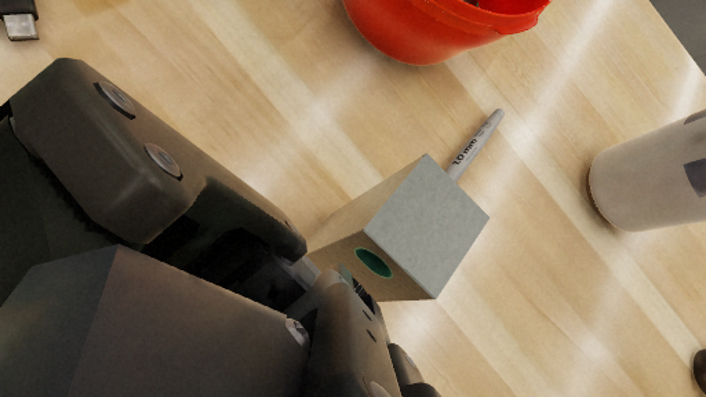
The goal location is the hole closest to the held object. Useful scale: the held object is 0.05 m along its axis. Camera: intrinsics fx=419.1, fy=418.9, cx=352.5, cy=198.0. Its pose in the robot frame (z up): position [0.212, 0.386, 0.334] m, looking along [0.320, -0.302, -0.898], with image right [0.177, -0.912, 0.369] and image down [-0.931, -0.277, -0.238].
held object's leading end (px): (356, 286)
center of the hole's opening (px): (372, 262)
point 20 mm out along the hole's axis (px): (338, 306)
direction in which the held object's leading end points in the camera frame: [0.70, -0.61, 0.38]
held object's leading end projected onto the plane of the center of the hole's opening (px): (373, 263)
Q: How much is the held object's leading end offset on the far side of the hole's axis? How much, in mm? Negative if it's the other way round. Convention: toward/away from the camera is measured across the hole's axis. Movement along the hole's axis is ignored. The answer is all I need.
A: 0.0
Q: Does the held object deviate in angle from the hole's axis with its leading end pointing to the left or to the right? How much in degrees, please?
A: right, 7°
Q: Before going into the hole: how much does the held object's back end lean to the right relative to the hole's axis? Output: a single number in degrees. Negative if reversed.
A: -7
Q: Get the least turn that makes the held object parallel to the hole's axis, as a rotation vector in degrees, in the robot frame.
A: [2, 3, 7]
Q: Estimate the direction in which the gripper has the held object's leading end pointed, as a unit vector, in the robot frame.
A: [0.81, -0.58, 0.06]
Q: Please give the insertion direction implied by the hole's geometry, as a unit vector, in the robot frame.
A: [0.87, -0.49, 0.00]
